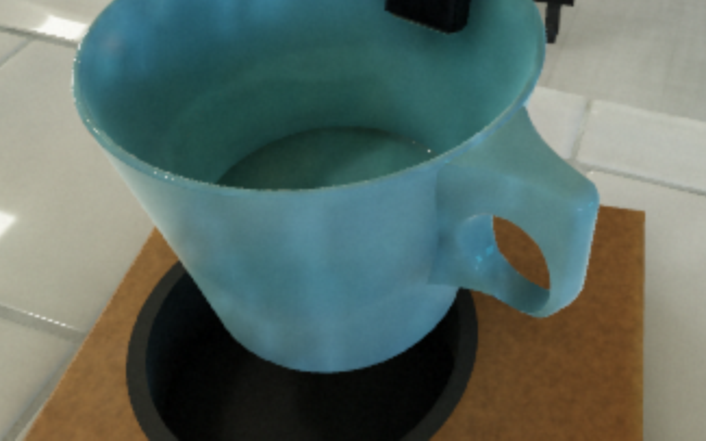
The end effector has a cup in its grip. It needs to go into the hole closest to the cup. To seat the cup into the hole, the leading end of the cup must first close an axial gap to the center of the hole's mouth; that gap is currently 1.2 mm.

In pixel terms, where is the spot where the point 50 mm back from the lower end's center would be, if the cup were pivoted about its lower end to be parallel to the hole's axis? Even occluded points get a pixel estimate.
x=326, y=114

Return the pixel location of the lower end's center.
x=339, y=269

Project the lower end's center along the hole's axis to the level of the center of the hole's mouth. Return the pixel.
x=339, y=272

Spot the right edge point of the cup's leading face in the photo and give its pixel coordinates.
x=457, y=251

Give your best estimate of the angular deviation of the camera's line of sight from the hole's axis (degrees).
38°

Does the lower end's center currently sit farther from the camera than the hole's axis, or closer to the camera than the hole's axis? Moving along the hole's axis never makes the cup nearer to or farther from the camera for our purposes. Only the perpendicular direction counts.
Farther

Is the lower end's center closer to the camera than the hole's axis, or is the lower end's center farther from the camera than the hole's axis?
Farther

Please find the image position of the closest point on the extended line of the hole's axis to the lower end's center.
x=305, y=325

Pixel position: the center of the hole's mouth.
x=305, y=328

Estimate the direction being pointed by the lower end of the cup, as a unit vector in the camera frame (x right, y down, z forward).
[0.01, 0.84, 0.54]

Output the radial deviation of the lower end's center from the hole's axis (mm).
17.7 mm
